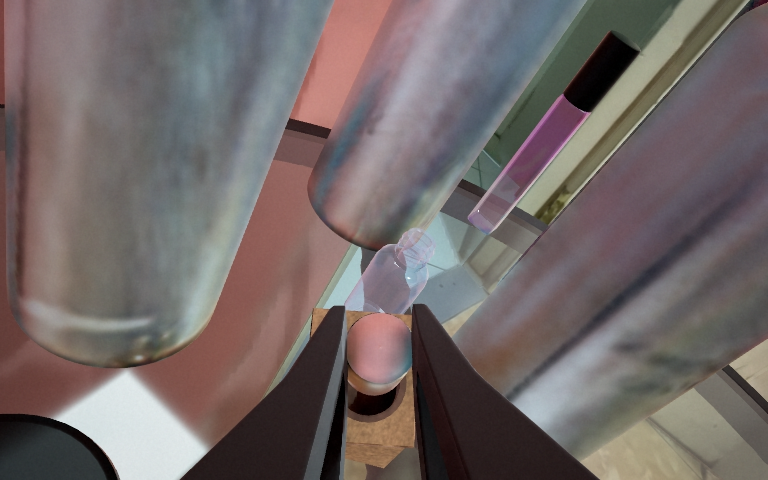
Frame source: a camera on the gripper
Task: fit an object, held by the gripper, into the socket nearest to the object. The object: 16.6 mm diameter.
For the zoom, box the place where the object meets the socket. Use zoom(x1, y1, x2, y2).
zoom(310, 290, 470, 450)
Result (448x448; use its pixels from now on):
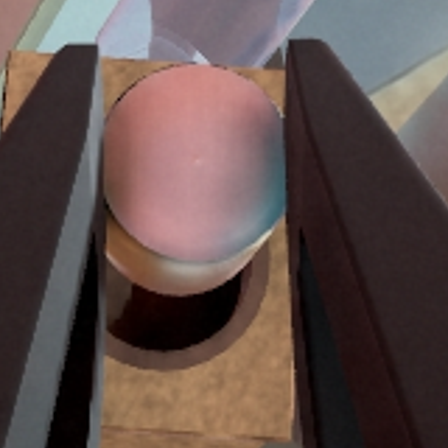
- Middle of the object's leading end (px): (179, 205)
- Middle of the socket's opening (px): (163, 258)
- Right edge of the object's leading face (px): (265, 207)
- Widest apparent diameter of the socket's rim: 183 px
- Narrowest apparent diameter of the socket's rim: 177 px
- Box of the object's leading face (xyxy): [91, 119, 265, 295]
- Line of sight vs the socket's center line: 7 deg
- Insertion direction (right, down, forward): [-0.06, 0.36, 0.93]
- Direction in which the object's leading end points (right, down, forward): [-0.08, 0.38, 0.92]
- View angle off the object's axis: 10 deg

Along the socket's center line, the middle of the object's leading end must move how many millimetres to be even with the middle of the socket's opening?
Can't tell exactly from nearly end-on: probably 5 to 22 mm. A side view would help.
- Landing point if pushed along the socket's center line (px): (172, 230)
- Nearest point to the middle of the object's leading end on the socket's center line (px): (169, 236)
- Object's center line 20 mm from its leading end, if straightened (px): (188, 170)

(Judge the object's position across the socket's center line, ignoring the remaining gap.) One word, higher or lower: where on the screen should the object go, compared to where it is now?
lower

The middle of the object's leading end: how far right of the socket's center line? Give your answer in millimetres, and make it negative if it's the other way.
1

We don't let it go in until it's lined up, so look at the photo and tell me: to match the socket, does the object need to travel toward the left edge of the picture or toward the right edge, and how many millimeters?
Toward the left edge, 1 mm

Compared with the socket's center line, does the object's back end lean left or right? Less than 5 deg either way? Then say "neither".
neither

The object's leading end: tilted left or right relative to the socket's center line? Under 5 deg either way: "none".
none
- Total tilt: 2 deg
